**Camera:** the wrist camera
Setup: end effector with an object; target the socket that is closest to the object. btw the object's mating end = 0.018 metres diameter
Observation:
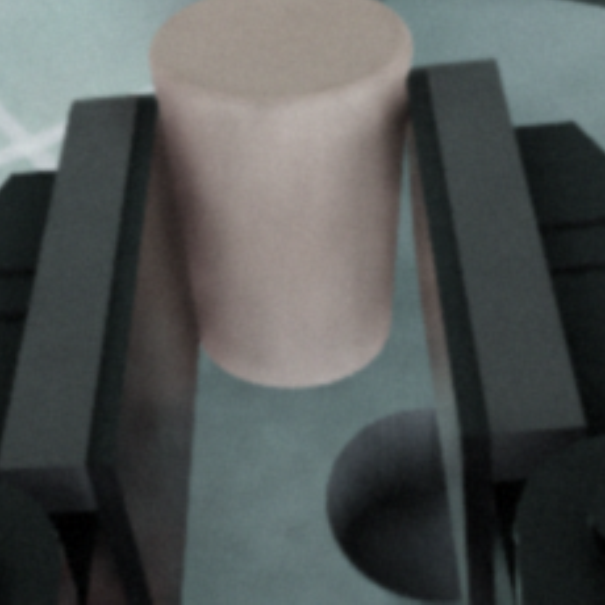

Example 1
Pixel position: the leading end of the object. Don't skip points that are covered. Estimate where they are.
x=293, y=327
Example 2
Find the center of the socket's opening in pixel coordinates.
x=434, y=500
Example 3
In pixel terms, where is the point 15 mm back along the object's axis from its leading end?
x=286, y=174
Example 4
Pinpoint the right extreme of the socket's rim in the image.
x=545, y=502
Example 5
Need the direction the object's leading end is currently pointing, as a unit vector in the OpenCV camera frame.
[0.06, 0.86, 0.51]
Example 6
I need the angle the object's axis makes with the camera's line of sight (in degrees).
51
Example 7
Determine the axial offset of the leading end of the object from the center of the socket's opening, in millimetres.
31.5
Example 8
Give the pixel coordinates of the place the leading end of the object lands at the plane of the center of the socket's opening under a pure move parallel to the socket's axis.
x=307, y=520
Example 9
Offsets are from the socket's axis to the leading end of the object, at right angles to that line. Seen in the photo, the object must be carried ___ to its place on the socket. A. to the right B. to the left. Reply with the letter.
A
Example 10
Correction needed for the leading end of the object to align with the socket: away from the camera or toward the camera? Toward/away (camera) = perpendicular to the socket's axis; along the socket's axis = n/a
Away
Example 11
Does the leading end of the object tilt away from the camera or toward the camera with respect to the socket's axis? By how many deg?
14° toward
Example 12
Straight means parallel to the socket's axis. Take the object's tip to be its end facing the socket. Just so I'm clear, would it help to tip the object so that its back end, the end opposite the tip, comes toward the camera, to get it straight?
Yes
